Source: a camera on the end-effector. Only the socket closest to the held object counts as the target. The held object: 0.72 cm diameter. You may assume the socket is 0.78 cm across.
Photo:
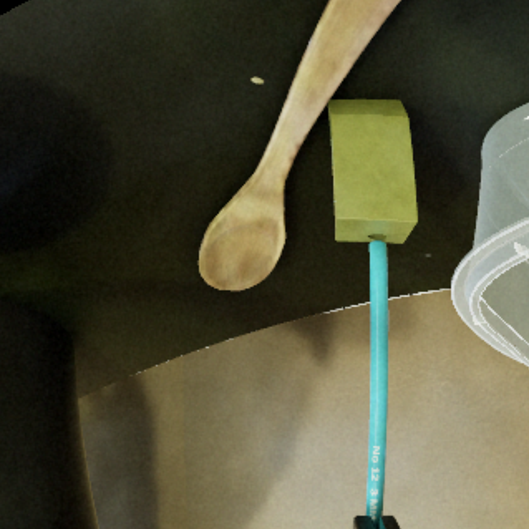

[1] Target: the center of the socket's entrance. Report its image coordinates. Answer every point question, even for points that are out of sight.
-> (377, 236)

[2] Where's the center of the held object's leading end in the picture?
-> (377, 243)

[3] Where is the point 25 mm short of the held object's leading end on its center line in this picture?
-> (379, 295)

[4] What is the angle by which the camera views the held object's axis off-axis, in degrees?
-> 65°

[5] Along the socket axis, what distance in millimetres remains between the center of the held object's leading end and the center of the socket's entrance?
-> 2.2 mm

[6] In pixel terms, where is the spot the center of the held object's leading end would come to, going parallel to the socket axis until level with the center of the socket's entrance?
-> (377, 238)

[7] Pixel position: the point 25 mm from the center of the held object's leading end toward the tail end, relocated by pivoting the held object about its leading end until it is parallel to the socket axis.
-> (379, 298)

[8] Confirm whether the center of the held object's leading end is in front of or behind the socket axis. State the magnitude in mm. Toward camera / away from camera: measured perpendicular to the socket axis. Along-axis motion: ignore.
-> Can't tell exactly from this view: probably between 2.0 mm in front and 9.0 mm behind. A closer look or another angle would help.

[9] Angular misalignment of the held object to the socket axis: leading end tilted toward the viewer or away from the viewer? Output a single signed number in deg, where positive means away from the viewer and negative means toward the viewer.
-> 9

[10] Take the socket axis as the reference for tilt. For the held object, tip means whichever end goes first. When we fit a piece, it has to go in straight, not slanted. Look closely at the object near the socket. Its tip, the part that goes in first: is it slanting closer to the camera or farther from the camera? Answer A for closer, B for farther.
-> B
